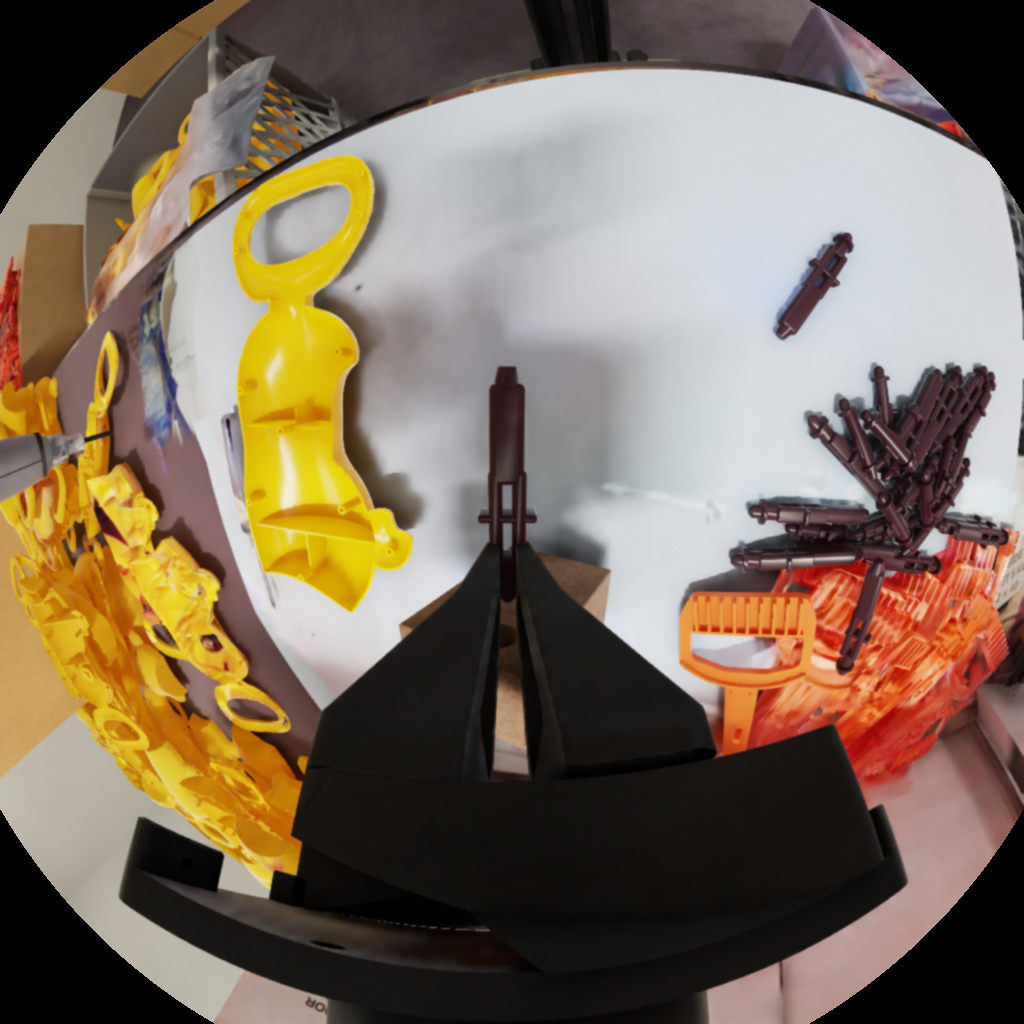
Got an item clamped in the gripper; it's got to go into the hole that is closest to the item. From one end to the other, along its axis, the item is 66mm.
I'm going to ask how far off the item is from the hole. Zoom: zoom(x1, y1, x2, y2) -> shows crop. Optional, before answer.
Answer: zoom(390, 480, 640, 730)
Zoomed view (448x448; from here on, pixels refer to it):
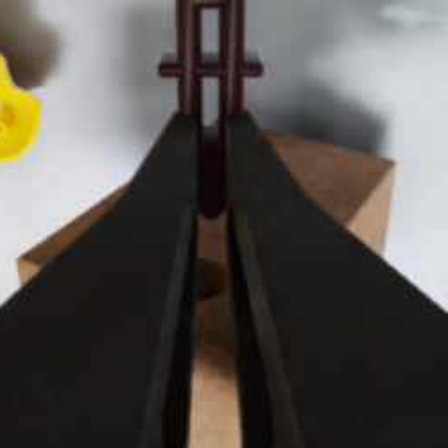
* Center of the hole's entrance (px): [194, 278]
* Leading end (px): [211, 216]
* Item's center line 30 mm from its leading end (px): [210, 44]
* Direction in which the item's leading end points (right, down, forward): [0.00, 0.94, 0.35]
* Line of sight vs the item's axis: 57.1 deg
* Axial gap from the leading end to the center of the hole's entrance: 15.1 mm
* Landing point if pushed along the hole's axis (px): [211, 288]
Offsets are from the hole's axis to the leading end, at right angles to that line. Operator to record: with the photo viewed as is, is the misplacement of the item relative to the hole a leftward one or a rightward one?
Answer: Rightward
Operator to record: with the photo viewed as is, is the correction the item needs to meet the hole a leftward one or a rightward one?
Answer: Leftward
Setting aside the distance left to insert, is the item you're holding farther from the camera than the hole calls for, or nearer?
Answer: Nearer
